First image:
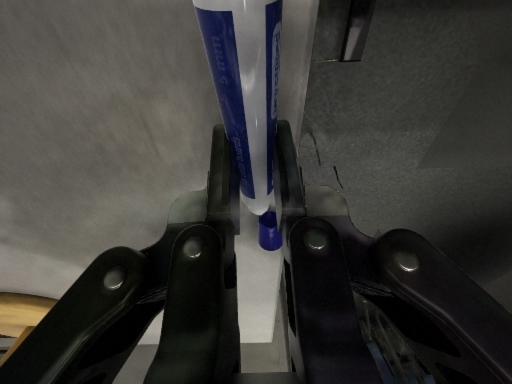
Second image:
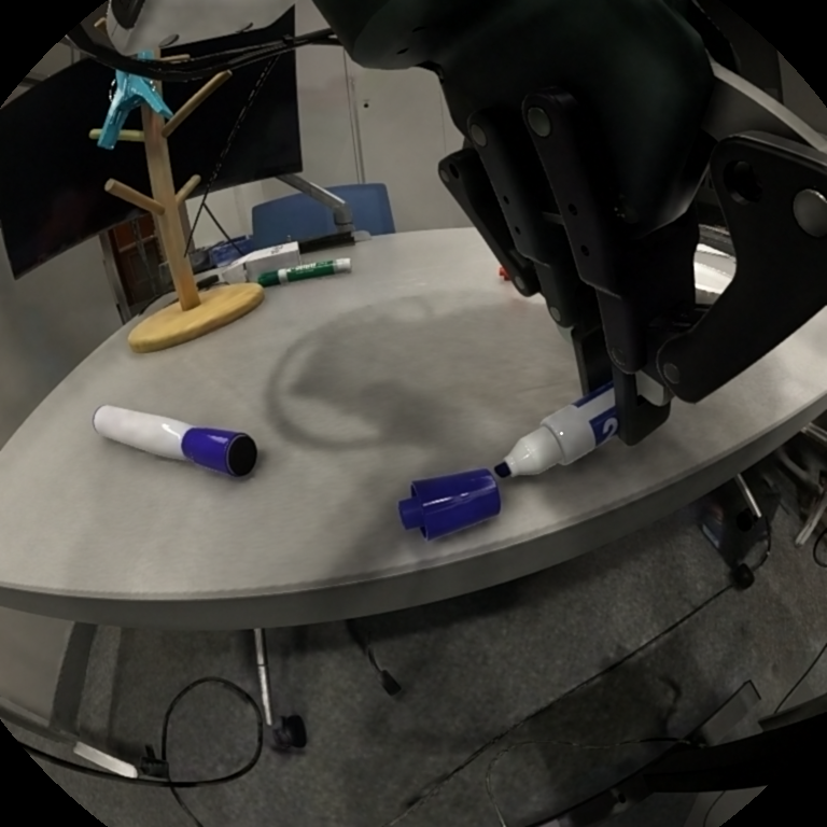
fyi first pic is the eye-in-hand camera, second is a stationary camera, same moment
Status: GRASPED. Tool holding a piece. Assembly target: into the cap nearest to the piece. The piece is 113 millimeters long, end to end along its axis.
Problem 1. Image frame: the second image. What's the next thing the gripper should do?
Tilt the piece's rear end 11 degrees down in the image and 14 degrees away from the camera, pivoting on its leading end. Move the piece 5.2 mm down in the image and 4.0 mm toward the camera. Then guide it straight in.
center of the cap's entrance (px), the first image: (270, 219)
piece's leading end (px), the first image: (259, 215)
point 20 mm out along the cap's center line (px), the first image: (269, 196)
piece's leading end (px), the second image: (495, 473)
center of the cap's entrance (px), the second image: (490, 491)
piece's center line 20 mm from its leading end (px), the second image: (547, 444)
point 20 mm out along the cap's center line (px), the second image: (545, 474)
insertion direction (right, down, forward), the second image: [-0.96, 0.21, -0.17]
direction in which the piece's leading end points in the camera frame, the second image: [-0.90, 0.44, 0.02]
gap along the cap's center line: 4.6 mm
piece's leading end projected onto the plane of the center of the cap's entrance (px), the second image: (482, 476)
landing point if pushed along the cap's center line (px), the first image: (260, 219)

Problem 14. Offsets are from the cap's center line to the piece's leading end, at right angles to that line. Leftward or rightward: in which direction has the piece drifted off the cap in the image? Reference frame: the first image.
Leftward

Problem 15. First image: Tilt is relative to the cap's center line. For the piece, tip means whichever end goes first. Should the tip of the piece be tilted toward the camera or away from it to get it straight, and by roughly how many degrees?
Toward the camera, 18°

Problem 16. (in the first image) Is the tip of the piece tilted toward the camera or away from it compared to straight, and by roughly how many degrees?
Away from the camera, 18°
